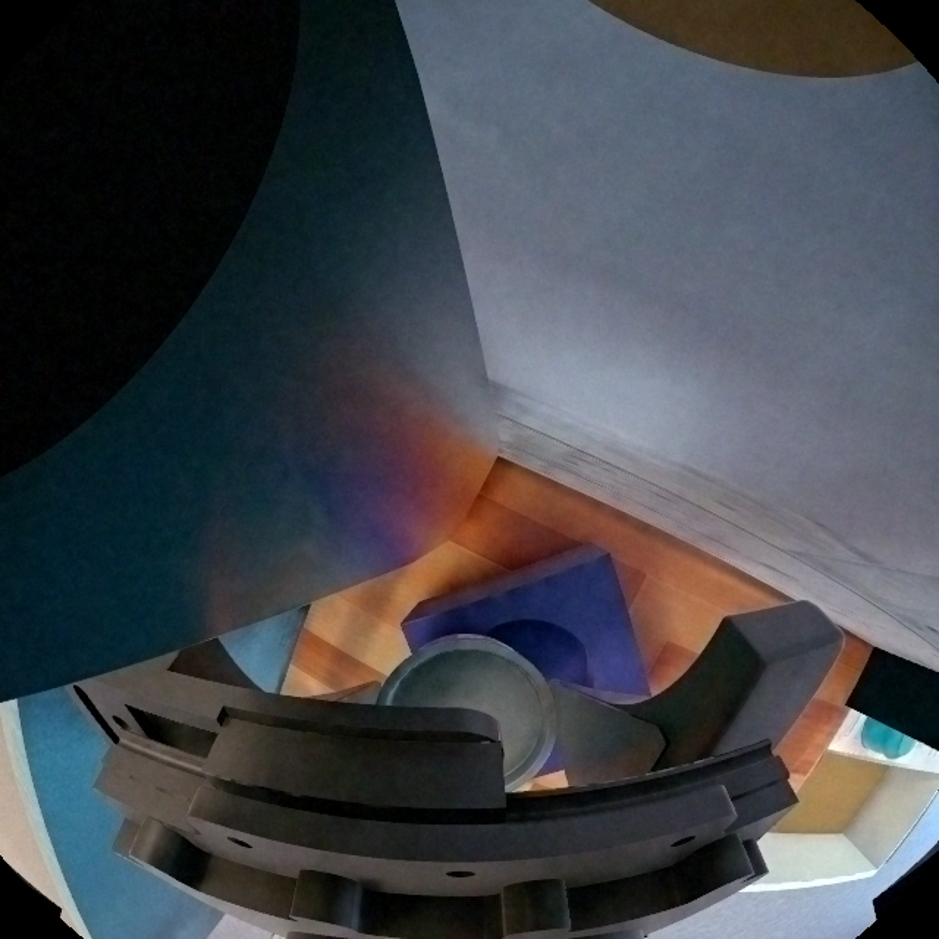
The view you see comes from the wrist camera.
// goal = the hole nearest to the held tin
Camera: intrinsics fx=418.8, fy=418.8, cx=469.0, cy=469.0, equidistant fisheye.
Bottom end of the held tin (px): [465, 702]
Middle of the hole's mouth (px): [525, 684]
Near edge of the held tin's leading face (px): [468, 633]
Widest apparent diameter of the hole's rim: 140 px
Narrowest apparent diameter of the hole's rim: 120 px
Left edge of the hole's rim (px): [455, 680]
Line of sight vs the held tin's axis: 16°
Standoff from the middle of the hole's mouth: 12.9 mm
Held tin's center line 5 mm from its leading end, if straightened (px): [464, 708]
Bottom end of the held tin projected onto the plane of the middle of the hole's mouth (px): [468, 689]
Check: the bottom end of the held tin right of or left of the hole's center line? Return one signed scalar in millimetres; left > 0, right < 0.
25.4
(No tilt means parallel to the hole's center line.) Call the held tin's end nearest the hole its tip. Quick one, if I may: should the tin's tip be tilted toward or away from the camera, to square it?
Toward
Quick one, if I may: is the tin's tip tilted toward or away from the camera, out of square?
Away
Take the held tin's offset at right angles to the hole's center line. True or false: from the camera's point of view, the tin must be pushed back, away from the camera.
False
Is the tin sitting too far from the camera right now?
Yes
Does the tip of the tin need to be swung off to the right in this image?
Yes.
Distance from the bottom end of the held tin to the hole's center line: 25.7 mm
